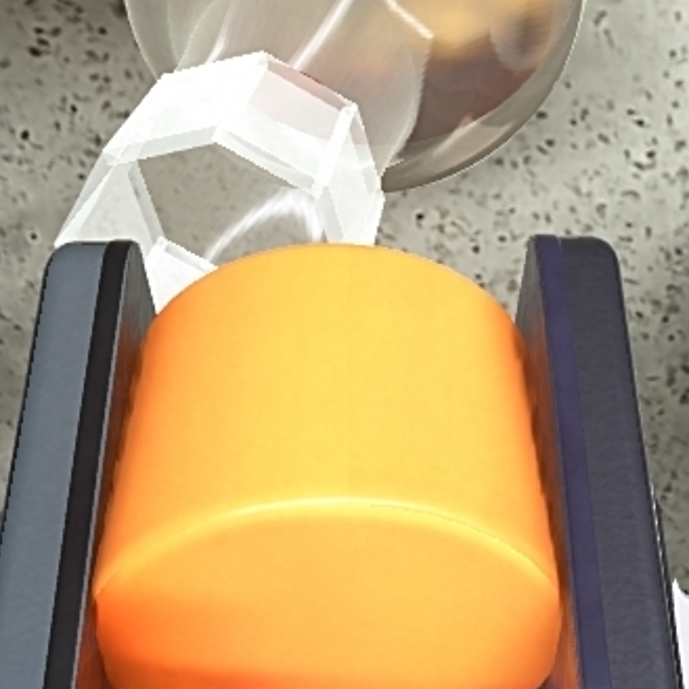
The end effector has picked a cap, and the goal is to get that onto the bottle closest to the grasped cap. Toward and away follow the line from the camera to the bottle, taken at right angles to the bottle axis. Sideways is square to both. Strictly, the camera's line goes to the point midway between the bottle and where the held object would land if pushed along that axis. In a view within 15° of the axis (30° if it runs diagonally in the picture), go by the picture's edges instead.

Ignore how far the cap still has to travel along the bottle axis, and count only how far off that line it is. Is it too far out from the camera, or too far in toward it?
Too far out from the camera, 1 mm.

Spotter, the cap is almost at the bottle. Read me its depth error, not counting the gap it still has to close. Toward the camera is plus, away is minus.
-1 mm

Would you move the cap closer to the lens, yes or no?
Yes

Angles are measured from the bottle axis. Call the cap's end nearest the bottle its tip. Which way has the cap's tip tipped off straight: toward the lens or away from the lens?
Toward the lens, by 13.8°.

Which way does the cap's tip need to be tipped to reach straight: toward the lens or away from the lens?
Away from the lens, by 13.8°.

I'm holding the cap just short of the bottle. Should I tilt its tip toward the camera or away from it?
Away from the camera.

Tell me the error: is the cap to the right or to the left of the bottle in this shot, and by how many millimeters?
To the right, 13 millimeters

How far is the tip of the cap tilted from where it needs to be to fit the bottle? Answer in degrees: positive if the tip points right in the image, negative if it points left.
-11.7°

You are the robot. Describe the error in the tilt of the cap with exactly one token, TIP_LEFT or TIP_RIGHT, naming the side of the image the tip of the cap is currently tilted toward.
TIP_LEFT

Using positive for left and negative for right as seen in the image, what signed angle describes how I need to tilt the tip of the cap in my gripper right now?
-11.7°
